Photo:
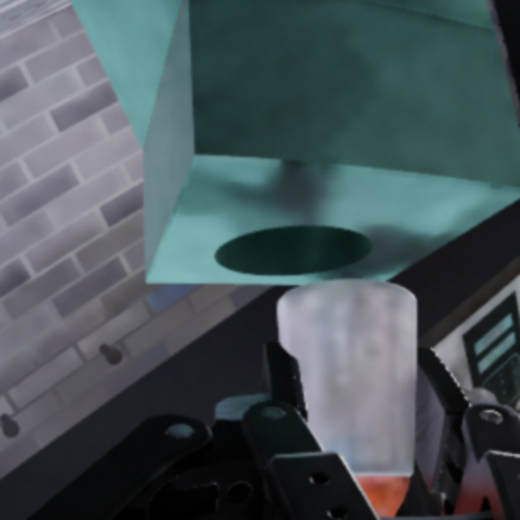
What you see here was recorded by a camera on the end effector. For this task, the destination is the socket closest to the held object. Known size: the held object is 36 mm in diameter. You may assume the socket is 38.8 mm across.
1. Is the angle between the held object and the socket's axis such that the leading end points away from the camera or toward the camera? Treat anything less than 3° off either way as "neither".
neither

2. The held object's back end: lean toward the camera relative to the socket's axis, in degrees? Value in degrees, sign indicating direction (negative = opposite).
2

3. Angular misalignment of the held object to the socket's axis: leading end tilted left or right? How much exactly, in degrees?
right, 3°

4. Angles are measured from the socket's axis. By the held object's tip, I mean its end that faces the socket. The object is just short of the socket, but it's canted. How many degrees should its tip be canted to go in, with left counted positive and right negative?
+3°

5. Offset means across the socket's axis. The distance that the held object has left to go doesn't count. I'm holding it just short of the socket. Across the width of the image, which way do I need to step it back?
To the left.

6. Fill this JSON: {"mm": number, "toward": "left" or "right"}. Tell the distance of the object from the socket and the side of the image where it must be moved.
{"mm": 12.3, "toward": "left"}

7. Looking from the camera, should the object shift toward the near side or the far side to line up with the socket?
Near side
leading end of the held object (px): (346, 297)
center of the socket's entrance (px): (293, 253)
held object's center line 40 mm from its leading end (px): (350, 454)
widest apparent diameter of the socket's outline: 158 px
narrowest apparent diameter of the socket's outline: 49 px
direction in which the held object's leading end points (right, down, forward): [0.01, -0.99, 0.12]
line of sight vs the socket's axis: 72°
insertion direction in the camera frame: [-0.05, -0.99, 0.09]
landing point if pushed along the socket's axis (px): (343, 262)
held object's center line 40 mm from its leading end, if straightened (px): (358, 453)
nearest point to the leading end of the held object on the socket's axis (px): (296, 290)
